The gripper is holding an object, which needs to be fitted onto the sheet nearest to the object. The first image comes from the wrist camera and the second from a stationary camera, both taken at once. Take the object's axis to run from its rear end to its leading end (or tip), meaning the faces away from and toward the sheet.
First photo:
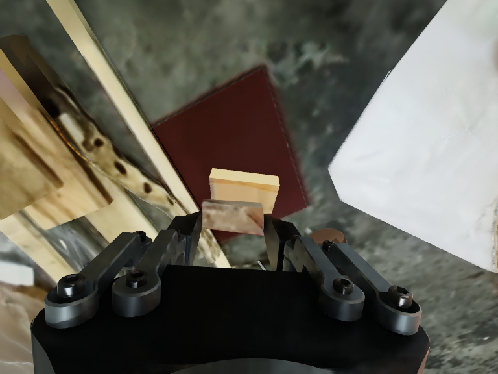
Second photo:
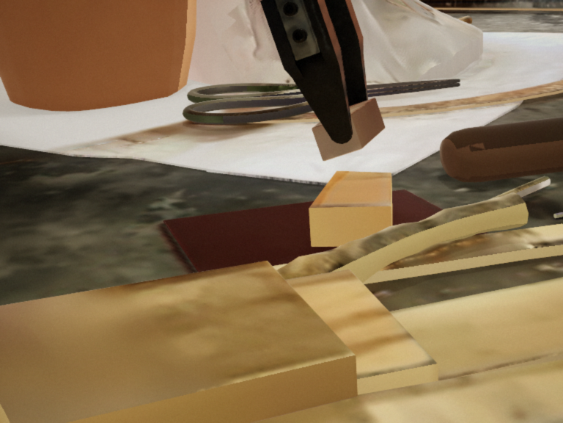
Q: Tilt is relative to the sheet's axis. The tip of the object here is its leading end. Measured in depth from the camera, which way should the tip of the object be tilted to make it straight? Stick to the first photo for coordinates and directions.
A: Toward the camera
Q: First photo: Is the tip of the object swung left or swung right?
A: It's swung left.
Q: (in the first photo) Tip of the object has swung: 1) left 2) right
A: 1
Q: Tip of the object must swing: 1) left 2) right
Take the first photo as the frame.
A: 2
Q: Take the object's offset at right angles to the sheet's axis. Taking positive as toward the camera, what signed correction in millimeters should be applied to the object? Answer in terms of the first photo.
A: +15 mm
